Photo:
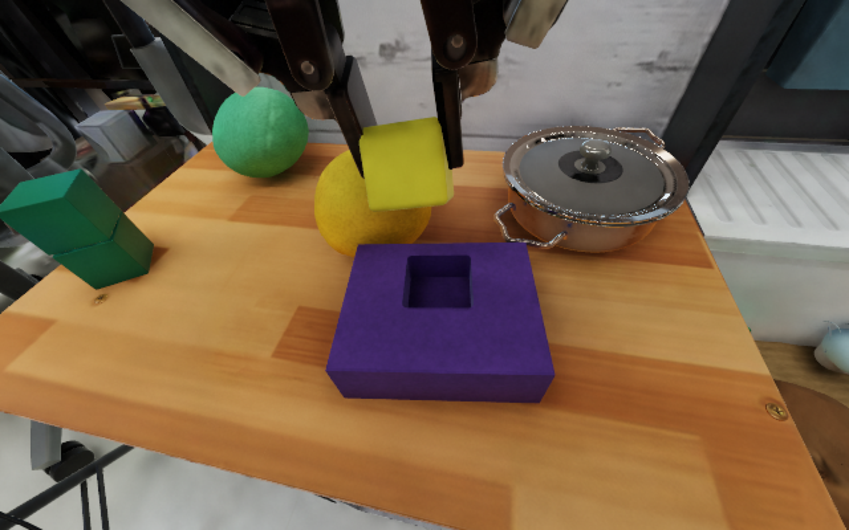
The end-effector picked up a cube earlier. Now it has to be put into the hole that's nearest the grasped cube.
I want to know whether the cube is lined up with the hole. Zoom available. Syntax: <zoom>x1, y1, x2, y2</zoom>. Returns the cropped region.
<zoom>310, 30, 620, 340</zoom>
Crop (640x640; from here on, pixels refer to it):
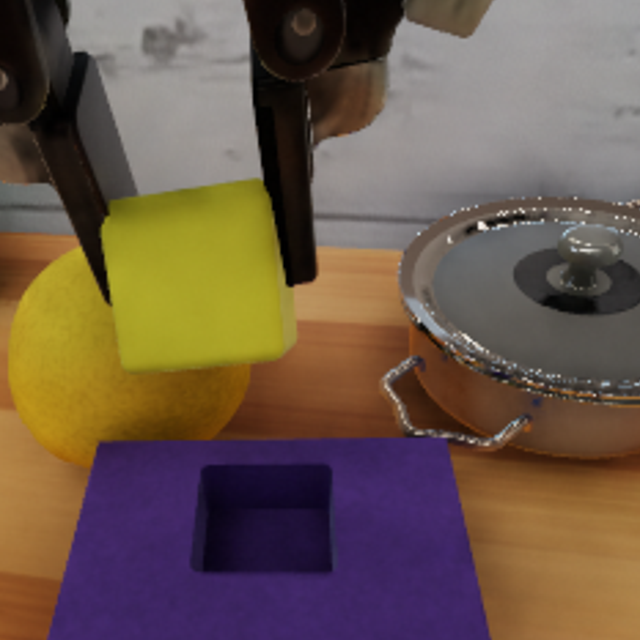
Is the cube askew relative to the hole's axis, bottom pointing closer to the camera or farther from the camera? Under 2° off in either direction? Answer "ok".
closer
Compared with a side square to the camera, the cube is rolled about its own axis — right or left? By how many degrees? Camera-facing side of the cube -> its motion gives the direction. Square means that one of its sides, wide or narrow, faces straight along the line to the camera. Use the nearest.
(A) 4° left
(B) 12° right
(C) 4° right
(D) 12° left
D
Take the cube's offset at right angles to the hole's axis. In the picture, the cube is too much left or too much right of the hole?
Too much left
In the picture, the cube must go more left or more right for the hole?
More right
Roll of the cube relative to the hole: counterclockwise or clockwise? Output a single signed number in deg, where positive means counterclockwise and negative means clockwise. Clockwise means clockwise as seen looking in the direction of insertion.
-4
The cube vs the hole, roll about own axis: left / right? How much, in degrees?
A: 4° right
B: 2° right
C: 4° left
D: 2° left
C
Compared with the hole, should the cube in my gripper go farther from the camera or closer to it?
It should go closer to the camera.
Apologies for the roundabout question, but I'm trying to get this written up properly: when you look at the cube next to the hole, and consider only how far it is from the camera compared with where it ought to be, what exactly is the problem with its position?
It's too far from the camera
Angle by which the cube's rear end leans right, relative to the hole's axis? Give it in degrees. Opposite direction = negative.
-2
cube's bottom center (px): x=217, y=360
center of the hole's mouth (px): x=264, y=514
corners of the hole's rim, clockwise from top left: x=201, y=464, x=331, y=463, x=338, y=573, x=188, y=572
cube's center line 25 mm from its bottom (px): x=200, y=223
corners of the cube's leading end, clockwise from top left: x=120, y=377, x=165, y=359, x=298, y=346, x=283, y=361
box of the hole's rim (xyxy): [188, 463, 338, 573]
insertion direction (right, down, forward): [0.07, 0.66, 0.75]
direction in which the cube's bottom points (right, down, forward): [0.11, 0.96, 0.26]
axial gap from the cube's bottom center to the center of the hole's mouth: 34.0 mm
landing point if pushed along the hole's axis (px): x=230, y=478
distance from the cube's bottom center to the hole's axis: 13.6 mm
